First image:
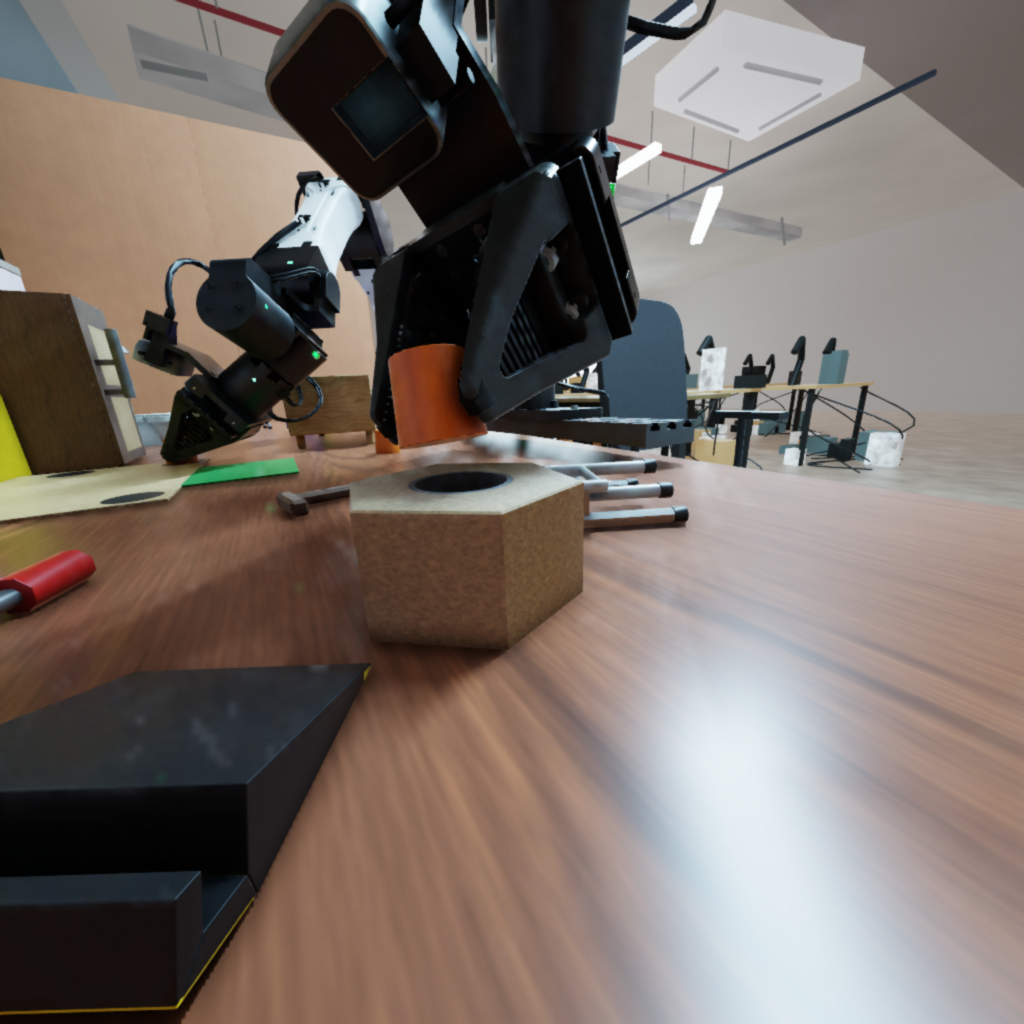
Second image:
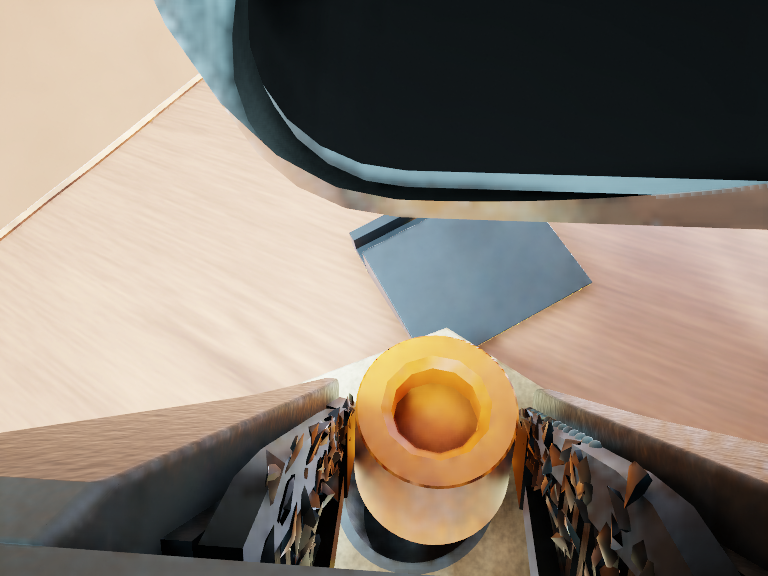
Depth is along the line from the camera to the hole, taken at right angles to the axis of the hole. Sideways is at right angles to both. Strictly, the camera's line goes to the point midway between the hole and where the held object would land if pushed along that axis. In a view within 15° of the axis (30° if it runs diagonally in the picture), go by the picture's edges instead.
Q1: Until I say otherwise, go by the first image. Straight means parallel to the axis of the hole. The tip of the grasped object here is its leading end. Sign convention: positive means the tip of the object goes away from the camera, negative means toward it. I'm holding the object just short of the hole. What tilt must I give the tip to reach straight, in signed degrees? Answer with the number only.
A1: 9
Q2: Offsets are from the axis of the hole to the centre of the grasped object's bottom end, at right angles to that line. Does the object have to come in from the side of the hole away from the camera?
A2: Yes
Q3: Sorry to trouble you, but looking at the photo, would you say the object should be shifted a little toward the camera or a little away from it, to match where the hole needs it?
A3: toward
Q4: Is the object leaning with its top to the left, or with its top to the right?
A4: Top to the left
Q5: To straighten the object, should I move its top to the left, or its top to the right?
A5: Top to the right
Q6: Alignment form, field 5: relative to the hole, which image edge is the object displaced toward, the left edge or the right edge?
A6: Left edge
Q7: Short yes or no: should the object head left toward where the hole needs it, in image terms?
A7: No
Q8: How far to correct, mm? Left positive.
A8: -4.5 mm
